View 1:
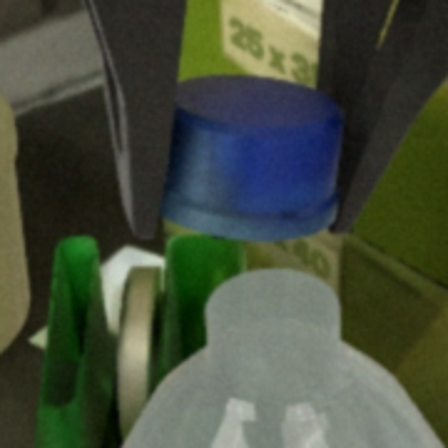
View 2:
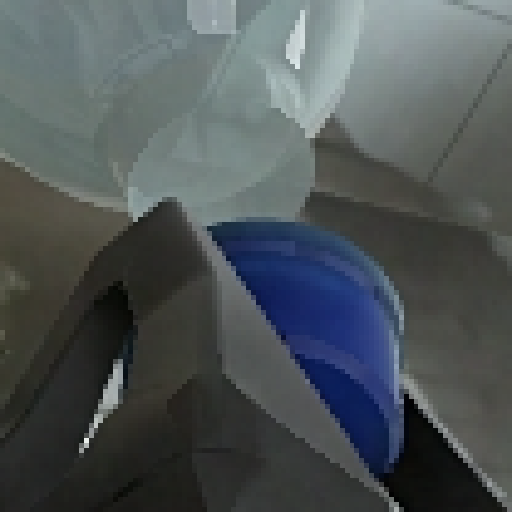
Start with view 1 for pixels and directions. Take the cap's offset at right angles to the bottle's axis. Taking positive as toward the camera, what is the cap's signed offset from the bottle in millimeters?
-3.5 mm

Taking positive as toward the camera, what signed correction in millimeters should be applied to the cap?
+3.5 mm

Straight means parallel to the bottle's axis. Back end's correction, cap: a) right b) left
b

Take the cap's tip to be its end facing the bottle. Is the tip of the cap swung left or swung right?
It's swung left.

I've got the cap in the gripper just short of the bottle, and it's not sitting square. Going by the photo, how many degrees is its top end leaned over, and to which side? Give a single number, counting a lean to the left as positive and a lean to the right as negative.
-9°

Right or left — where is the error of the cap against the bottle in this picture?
Left

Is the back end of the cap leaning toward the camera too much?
No

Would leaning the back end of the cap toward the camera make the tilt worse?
No
